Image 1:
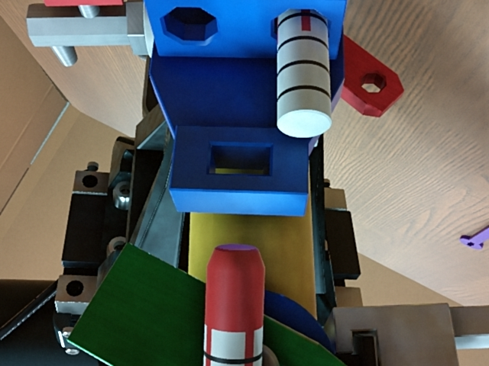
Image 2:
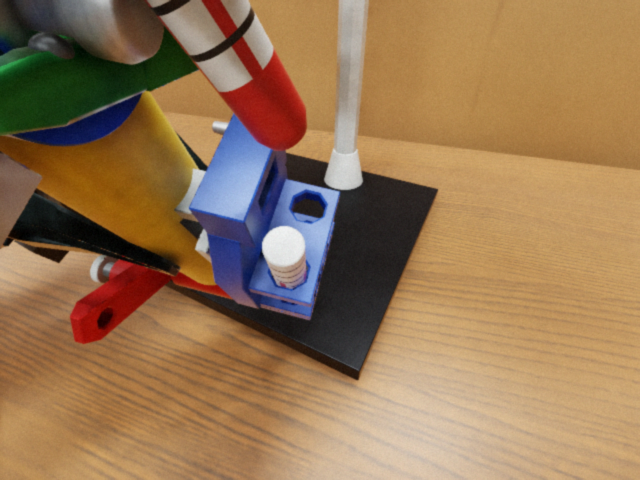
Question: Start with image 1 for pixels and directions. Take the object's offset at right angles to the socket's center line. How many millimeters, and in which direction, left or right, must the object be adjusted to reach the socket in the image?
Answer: 9.9 mm, left
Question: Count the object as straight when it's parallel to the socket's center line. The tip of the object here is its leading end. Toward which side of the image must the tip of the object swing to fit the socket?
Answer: Right
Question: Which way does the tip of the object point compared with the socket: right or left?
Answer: Left
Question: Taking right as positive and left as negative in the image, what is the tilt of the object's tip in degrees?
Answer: -2°
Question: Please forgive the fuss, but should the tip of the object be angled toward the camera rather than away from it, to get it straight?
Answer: No
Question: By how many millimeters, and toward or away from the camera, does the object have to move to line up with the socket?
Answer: 0.8 mm away from the camera.
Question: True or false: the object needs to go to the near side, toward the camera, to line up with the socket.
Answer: False
